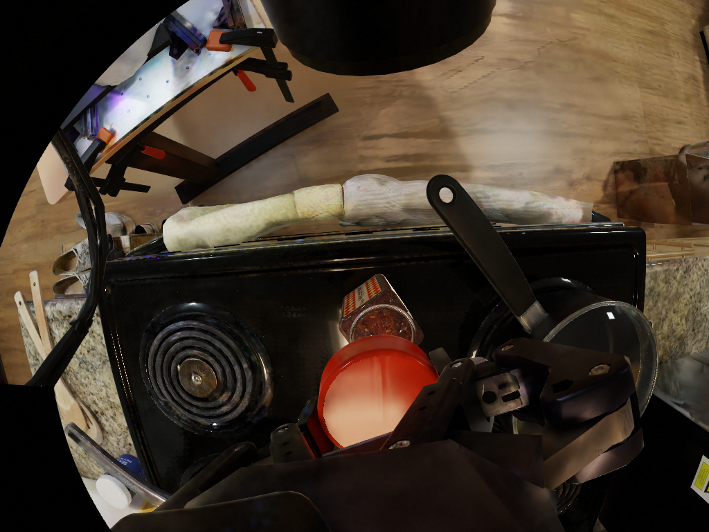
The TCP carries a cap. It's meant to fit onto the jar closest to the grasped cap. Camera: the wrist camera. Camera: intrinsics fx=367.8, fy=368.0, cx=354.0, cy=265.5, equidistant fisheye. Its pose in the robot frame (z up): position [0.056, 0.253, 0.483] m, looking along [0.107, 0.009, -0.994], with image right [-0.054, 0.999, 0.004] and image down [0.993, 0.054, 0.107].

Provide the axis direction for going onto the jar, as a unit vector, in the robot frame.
[0.00, 0.00, -1.00]
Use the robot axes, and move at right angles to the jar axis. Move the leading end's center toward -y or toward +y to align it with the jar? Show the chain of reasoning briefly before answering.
Move to the right ≈ 9.2 mm, along [-0.27, 0.96, 0.00]
Move further from the camera ≈ 14.0 mm, along [0.96, 0.27, 0.00]
y: 9.2 × 0.96 + 14.0 × 0.27 = 12.6 mm
=> +y
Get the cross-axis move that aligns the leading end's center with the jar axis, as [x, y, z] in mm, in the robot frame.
[11.1, 12.6, 0.0]
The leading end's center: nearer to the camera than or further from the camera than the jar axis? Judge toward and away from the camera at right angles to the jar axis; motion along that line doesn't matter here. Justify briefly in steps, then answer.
Leading end at (378,389), jar at (385,344)
Gap along the axis ≈ 103.8 mm
Pushed straight on, it lands at (369,330)
Its miss has a component of 17.6 px nearer to the camera
Scale that way ≈ 1.25 px/mm
Offset = 17.6 / 1.25 = 14.1 mm
=> Nearer
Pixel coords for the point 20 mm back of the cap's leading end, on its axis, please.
(382,408)
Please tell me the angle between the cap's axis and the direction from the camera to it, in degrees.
26 degrees
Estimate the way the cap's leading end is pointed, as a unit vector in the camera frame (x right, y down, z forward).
[-0.01, -0.11, 0.99]
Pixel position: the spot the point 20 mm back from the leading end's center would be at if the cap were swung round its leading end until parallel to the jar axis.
(381,408)
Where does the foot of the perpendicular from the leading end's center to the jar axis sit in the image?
(402,409)
